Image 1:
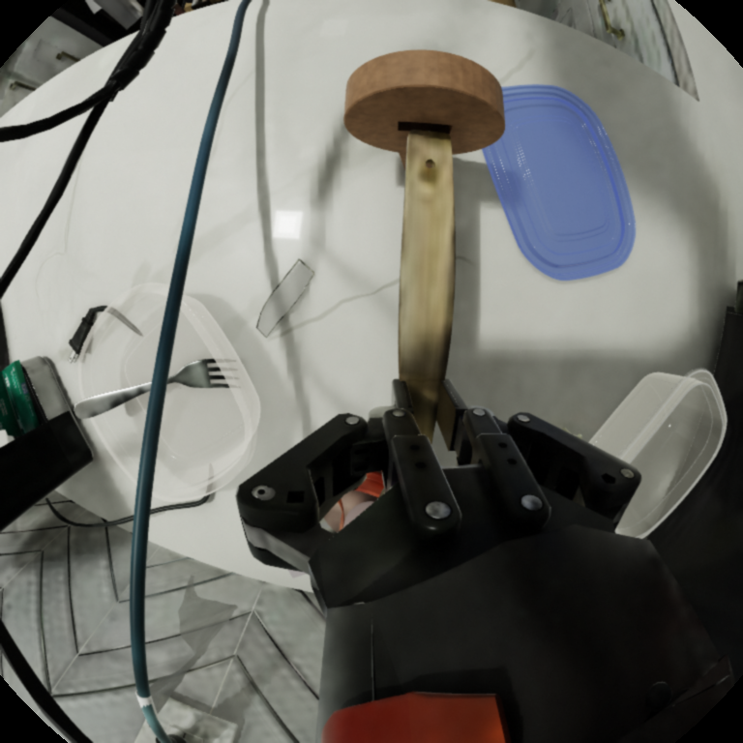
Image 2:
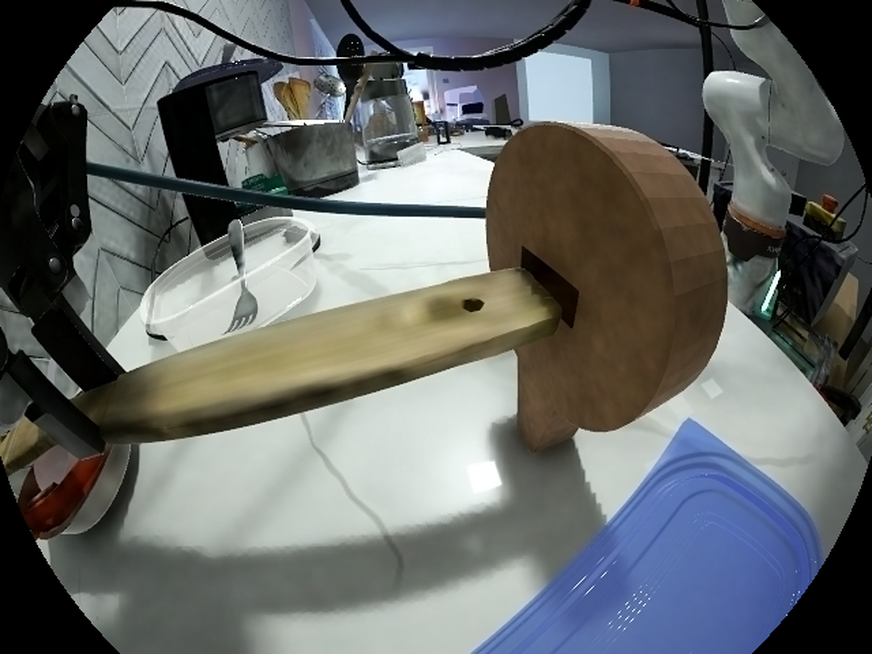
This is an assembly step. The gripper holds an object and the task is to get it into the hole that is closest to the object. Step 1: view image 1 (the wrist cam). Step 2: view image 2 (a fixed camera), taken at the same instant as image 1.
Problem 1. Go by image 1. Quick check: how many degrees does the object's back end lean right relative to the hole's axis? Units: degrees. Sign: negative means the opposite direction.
-1

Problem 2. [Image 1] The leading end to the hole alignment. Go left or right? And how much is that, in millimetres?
2.5 mm left

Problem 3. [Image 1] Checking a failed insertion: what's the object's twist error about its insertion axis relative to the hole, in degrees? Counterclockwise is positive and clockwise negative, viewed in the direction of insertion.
-5°

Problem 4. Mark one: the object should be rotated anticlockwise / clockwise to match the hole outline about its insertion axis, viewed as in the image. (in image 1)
anticlockwise

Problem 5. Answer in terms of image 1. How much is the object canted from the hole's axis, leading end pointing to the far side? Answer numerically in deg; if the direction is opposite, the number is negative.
1

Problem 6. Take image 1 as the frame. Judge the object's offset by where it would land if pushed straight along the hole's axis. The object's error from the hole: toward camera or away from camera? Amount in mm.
Away from camera, 2.1 mm.

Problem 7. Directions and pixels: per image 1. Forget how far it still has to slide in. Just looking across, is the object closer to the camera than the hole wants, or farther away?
farther away
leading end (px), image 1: (429, 133)
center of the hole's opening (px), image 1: (424, 127)
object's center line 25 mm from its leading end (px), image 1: (427, 175)
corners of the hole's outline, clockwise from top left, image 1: (397, 121), (452, 125), (449, 134), (397, 130)
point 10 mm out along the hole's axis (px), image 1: (424, 144)
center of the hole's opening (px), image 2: (545, 283)
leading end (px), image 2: (543, 296)
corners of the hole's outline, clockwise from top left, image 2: (521, 244), (579, 291), (572, 330), (520, 278)
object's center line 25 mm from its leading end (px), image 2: (448, 319)
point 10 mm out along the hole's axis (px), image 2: (511, 291)
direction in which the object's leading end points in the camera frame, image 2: [0.96, -0.23, 0.13]
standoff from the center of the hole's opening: 2.1 mm
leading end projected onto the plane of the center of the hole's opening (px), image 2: (550, 295)
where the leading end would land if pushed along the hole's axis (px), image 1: (429, 129)
